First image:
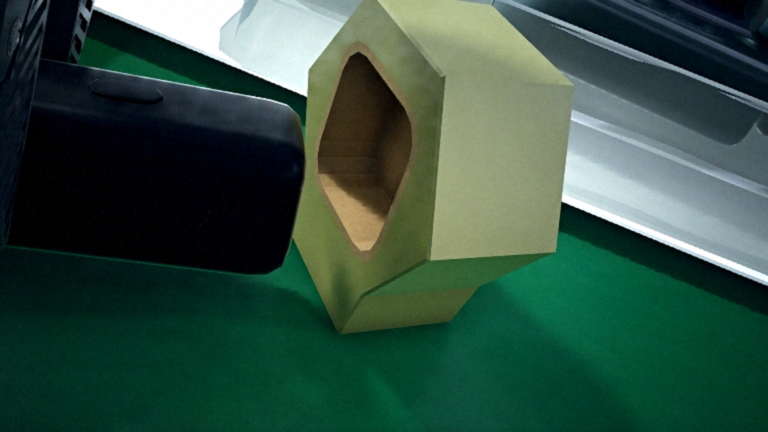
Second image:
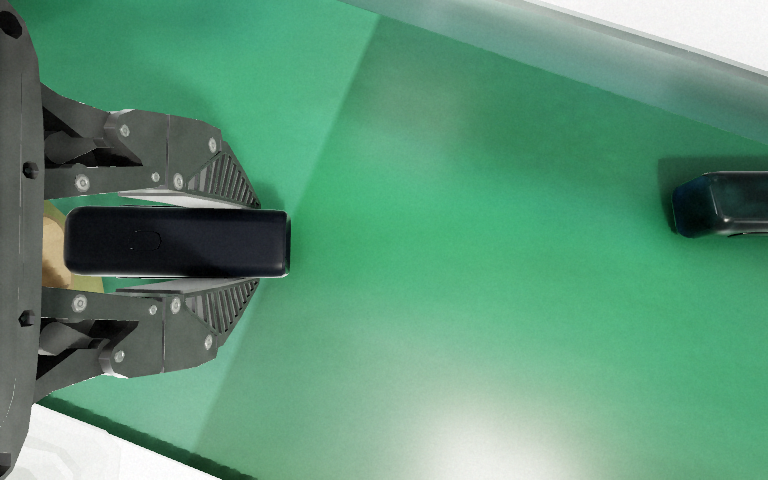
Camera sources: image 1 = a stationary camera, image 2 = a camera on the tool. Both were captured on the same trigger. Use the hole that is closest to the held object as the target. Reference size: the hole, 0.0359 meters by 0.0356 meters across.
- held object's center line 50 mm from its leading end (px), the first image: [47, 153]
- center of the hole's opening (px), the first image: [359, 151]
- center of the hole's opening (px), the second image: [37, 249]

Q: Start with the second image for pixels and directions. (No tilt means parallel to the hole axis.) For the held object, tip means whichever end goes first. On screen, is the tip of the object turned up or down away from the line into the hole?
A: up

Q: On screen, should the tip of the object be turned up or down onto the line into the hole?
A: down
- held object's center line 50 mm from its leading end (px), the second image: [192, 243]

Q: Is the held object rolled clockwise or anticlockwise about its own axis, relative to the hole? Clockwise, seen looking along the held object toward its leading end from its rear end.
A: anticlockwise

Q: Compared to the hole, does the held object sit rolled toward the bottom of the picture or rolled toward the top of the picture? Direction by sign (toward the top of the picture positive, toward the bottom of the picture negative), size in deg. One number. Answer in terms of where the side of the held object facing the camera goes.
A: -8.7
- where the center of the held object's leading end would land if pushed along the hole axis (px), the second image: [53, 249]
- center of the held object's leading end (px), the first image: [294, 191]

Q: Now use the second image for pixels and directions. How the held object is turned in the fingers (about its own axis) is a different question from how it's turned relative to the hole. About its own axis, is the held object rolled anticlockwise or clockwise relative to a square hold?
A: clockwise

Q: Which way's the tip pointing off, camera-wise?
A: Away from the camera.
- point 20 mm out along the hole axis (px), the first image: [274, 150]
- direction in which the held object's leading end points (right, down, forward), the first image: [0.96, 0.14, 0.25]
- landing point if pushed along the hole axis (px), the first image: [350, 190]
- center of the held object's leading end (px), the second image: [83, 241]

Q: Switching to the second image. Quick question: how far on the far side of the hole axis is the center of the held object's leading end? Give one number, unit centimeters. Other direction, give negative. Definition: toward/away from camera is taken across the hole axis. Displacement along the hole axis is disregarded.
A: 0.95

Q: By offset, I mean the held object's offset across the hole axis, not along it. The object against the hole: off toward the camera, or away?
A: away
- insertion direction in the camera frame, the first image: [0.87, -0.03, 0.50]
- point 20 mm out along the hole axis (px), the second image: [82, 236]

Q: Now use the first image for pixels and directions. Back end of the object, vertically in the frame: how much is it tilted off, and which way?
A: 8.8°, up

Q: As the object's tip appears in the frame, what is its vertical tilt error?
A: Tip tilted down
